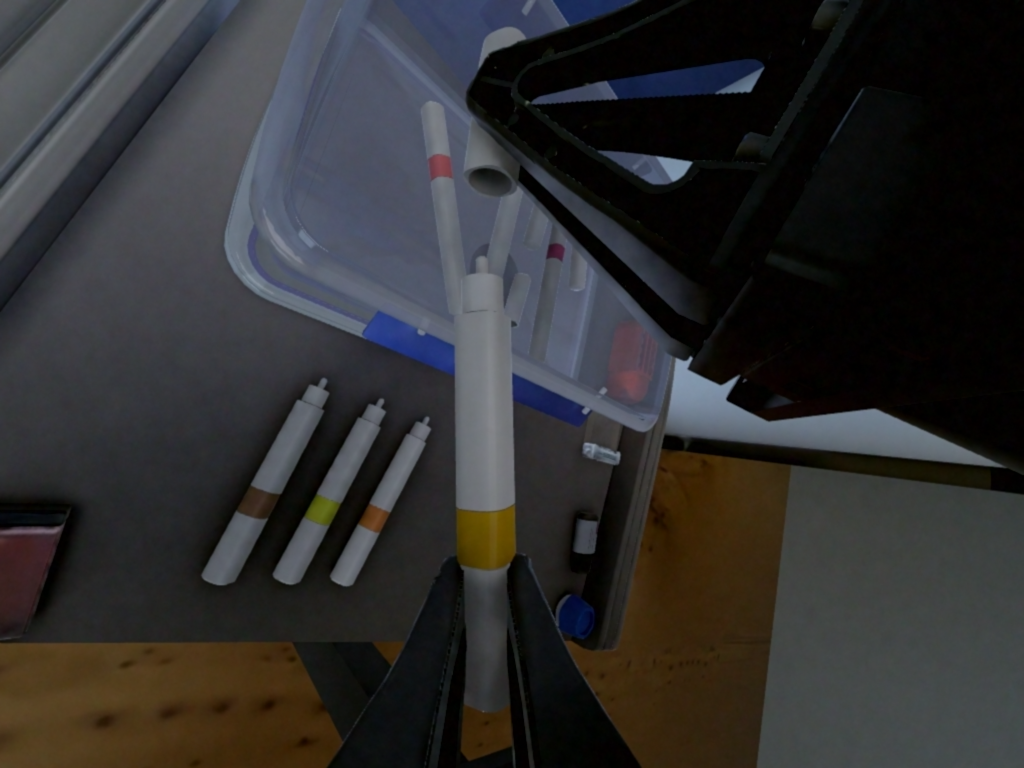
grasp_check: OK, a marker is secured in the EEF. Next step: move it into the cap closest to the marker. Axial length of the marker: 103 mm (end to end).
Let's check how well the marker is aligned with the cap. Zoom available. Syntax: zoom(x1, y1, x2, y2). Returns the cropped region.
zoom(350, 80, 630, 360)
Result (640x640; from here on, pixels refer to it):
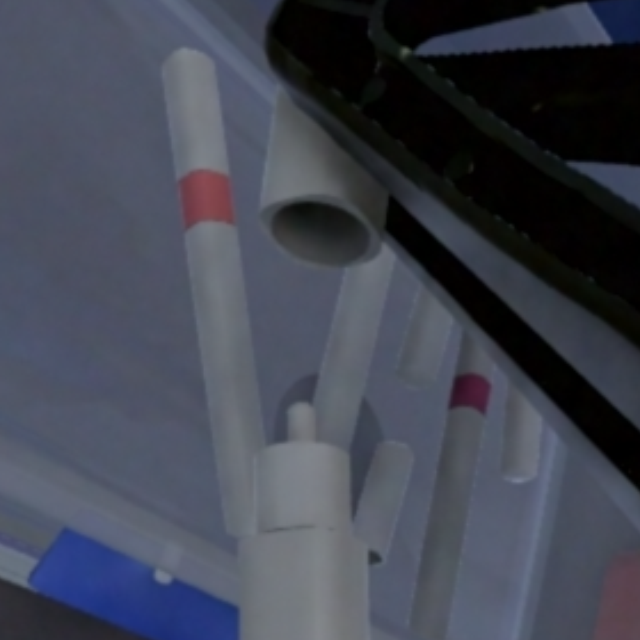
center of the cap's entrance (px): [320, 234]
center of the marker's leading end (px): [301, 402]
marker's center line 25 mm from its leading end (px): [304, 631]
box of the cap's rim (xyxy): [270, 201, 370, 264]
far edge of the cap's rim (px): [316, 263]
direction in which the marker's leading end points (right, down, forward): [-0.02, -1.00, 0.08]
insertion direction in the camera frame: [0.12, -0.99, 0.10]
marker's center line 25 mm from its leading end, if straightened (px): [270, 628]
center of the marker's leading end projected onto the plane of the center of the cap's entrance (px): [323, 238]

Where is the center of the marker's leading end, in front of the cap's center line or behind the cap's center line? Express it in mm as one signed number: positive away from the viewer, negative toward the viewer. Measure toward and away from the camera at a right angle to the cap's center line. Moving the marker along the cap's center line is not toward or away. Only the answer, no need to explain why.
0.7

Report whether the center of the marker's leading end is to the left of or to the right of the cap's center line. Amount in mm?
right, 0.4 mm

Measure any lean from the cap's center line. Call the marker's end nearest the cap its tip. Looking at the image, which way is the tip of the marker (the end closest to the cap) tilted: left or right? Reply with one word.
left

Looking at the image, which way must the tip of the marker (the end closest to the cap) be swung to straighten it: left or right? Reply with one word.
right
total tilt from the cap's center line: 8°
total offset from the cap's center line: 0.8 mm
